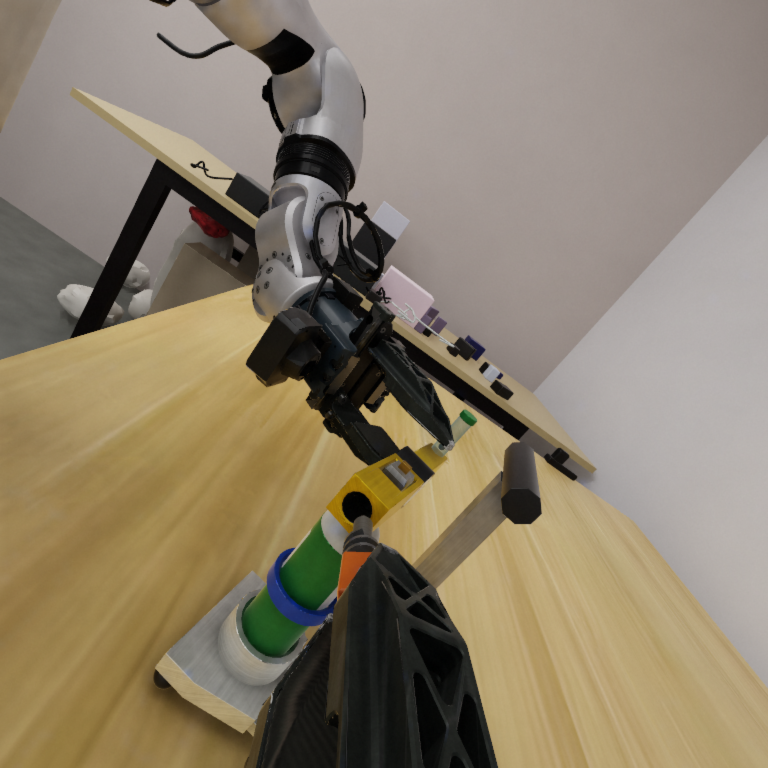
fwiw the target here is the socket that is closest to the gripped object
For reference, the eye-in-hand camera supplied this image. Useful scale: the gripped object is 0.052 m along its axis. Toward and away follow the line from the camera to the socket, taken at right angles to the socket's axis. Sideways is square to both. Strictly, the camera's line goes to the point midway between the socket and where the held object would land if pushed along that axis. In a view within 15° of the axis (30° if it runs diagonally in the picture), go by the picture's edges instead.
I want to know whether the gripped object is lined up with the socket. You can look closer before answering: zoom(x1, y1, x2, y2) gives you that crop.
zoom(270, 440, 420, 590)
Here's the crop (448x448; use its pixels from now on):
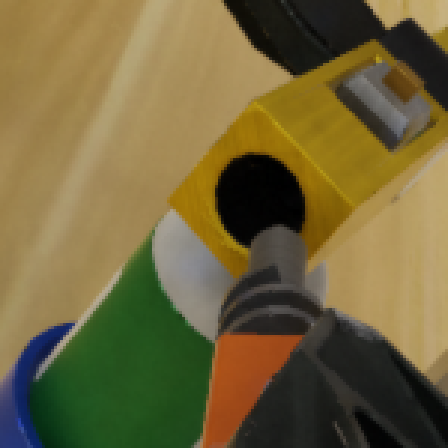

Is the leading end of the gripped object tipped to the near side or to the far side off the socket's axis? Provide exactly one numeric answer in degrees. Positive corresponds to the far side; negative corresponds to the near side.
+11

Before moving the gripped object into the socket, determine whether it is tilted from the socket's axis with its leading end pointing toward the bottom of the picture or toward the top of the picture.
up

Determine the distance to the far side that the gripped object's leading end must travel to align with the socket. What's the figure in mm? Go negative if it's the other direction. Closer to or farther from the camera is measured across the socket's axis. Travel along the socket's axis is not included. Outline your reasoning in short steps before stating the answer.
Leading end at (279, 232), socket at (258, 204)
Gap along the axis ≈ 3.9 mm
Pushed straight in, it lands at (293, 222)
Its miss has a component of 20.3 px to the near side
Scale that way ≈ 6.76 px/mm
Offset = 20.3 / 6.76 = 3.0 mm
So: +3.0
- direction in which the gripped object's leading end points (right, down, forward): [0.00, -0.27, 0.96]
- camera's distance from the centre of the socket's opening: 17.3 cm
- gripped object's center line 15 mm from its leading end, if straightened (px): (220, 275)
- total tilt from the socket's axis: 27 degrees
